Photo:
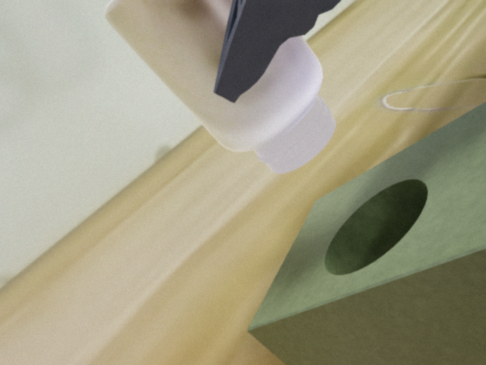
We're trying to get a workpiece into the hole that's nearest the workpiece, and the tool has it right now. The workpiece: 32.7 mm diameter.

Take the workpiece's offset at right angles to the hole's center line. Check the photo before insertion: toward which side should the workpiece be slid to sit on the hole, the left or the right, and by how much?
The left, 1 mm

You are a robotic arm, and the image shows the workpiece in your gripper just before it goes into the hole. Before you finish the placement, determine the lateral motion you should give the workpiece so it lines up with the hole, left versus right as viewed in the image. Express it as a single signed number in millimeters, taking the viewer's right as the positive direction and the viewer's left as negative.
-1 mm

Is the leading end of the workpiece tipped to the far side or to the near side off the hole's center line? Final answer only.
Far side

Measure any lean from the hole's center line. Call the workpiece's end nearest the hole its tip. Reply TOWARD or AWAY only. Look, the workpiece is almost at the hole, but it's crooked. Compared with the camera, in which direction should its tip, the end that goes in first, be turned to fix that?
TOWARD

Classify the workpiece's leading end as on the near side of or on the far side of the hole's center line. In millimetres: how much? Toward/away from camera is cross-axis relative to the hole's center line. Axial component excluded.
0 mm

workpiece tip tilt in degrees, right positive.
-4.2

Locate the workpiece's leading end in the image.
(301, 143)

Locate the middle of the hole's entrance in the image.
(372, 225)

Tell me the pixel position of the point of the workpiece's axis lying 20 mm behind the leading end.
(256, 88)

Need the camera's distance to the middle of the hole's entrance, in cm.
14.4 cm

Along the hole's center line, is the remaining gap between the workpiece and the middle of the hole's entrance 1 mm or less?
No

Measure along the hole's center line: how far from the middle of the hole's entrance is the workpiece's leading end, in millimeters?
32 mm

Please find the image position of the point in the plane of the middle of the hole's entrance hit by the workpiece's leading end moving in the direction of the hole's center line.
(376, 221)

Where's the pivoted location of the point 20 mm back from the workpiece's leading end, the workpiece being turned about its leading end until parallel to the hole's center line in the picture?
(249, 89)
